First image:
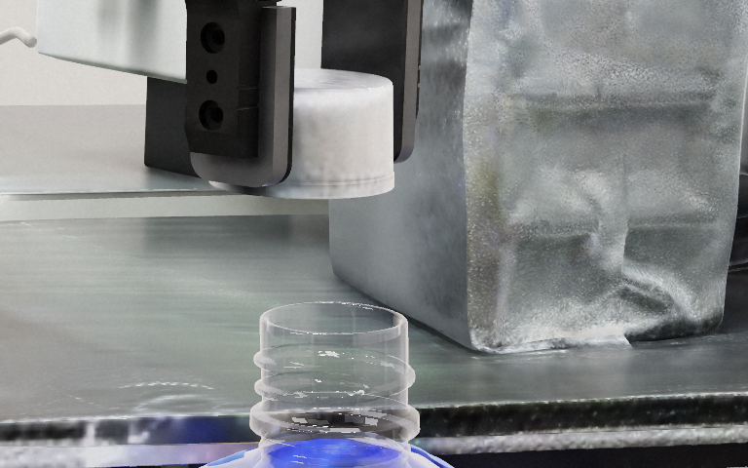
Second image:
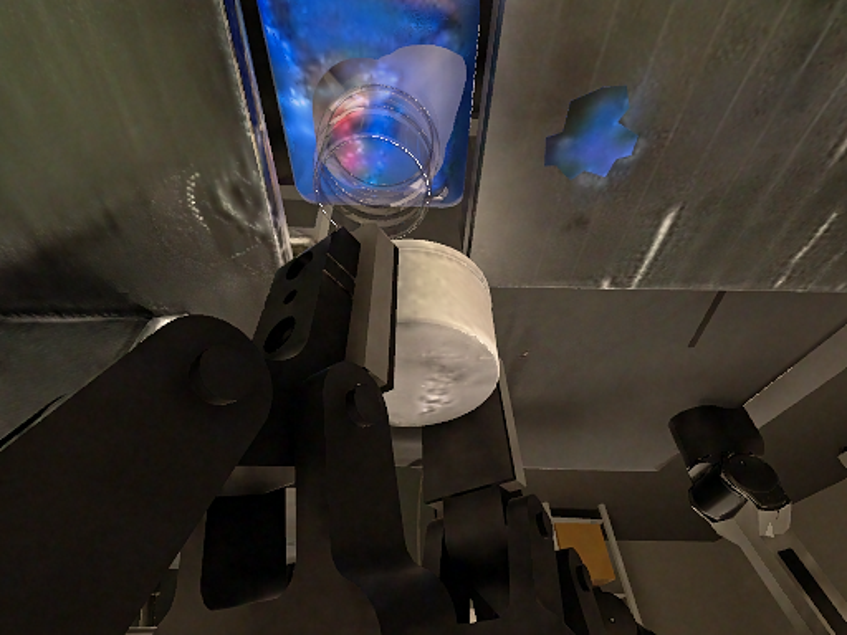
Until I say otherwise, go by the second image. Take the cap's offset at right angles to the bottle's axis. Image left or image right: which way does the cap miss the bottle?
Image right
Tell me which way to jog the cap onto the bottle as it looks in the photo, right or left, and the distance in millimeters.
Left, 10.2 millimeters
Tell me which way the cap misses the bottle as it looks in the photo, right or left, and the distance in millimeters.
Right, 10.2 millimeters
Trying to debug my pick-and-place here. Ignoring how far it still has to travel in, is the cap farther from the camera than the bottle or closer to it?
Farther
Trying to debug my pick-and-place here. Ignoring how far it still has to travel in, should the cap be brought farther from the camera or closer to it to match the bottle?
Closer
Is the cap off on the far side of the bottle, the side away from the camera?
Yes
